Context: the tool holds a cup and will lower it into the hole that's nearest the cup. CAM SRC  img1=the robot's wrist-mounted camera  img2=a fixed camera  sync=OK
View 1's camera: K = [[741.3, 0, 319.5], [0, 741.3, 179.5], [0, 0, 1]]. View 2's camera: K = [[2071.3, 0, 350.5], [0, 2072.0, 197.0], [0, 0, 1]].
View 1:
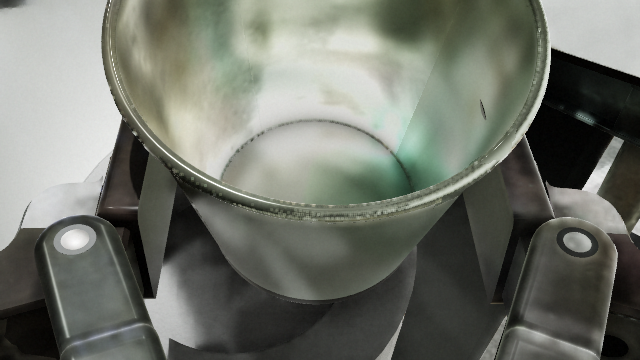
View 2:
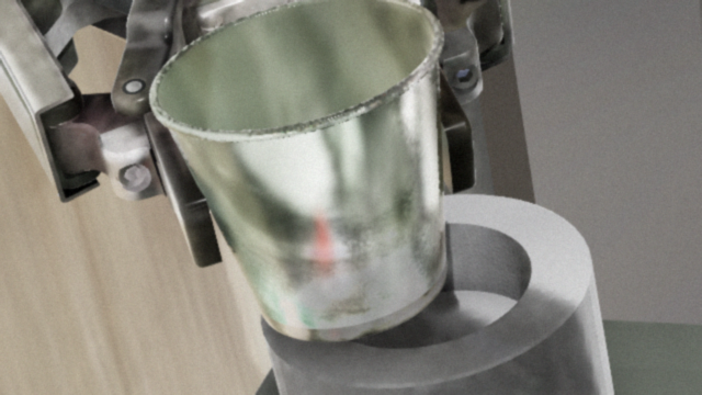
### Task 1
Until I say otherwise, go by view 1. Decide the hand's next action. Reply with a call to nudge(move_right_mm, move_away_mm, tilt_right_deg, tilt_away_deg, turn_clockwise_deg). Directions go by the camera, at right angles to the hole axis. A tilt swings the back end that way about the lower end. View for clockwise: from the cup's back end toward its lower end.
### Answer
nudge(-18.2, -3.3, 0, 2, 0)
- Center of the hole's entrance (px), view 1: [237, 240]
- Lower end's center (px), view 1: [315, 209]
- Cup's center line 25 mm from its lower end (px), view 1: [318, 151]
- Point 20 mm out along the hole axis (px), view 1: [231, 196]
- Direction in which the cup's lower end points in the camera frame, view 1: [-0.03, 0.50, 0.86]
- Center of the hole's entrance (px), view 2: [424, 283]
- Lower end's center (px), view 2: [354, 290]
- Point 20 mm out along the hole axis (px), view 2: [409, 216]
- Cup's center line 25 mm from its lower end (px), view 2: [332, 203]
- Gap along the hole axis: 7 mm
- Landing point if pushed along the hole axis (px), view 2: [360, 313]
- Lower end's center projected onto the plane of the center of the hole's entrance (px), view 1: [314, 224]
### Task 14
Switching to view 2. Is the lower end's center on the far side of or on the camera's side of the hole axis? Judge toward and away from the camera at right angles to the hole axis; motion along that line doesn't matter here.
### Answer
Camera's side
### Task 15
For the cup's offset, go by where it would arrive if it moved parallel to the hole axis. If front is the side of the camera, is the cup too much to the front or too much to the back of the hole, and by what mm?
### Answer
Too much to the front, 7 mm.
